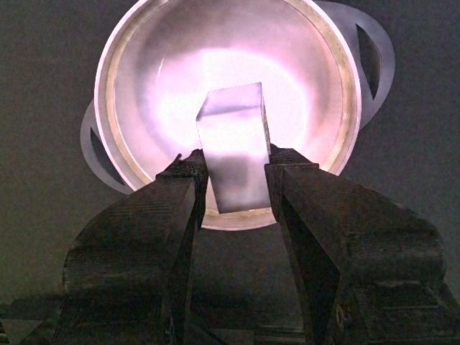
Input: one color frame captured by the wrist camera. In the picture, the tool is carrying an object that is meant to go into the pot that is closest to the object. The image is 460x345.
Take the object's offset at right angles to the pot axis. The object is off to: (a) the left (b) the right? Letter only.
b
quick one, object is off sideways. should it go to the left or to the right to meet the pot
to the left
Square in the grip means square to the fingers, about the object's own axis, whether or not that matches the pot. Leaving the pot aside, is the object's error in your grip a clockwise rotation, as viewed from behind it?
No
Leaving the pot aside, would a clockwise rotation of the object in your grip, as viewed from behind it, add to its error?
No
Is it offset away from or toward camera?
Away
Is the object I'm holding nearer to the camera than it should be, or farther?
It's farther than it should be.
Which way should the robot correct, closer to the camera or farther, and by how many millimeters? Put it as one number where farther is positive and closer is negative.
-1.2 mm
